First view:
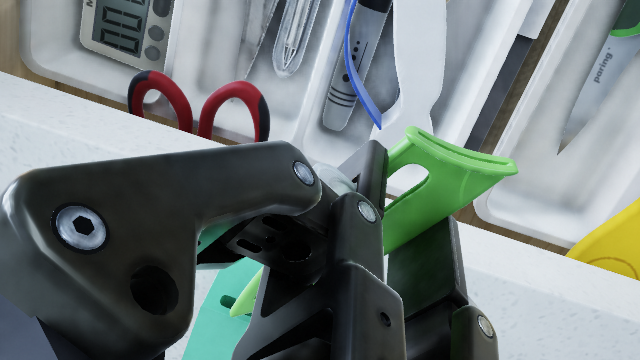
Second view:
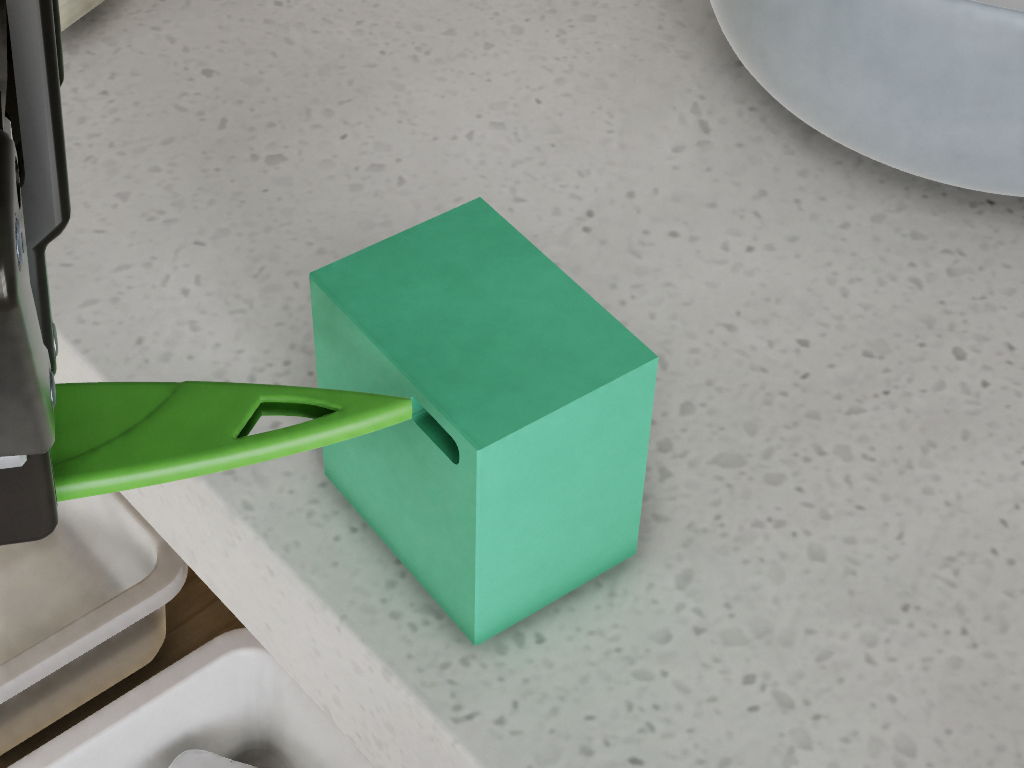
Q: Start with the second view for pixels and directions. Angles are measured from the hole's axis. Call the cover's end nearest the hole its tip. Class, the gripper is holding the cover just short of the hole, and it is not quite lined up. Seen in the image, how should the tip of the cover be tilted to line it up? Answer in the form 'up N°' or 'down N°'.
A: up 22.4°
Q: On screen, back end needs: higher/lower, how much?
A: Lower, 22.4°
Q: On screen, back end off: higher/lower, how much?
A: Higher, 22.4°
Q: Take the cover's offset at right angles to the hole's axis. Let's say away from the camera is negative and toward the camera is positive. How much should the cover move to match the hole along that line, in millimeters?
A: -9.3 mm
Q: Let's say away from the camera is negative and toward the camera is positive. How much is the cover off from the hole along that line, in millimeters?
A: +9.3 mm
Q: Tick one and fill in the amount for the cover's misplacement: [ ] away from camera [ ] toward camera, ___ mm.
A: Toward camera, 9.3 mm
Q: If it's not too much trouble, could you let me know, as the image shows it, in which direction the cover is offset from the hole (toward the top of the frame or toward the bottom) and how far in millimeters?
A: Toward the top of the frame, 5.1 mm
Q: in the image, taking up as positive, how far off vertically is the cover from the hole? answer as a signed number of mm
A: +5.1 mm
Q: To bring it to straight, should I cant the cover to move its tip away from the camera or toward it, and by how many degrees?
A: Tip away from the camera, 16.5°
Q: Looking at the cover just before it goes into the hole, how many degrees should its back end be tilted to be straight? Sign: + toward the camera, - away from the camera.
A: +16.5°
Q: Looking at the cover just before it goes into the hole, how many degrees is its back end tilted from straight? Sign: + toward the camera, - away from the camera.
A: -16.5°
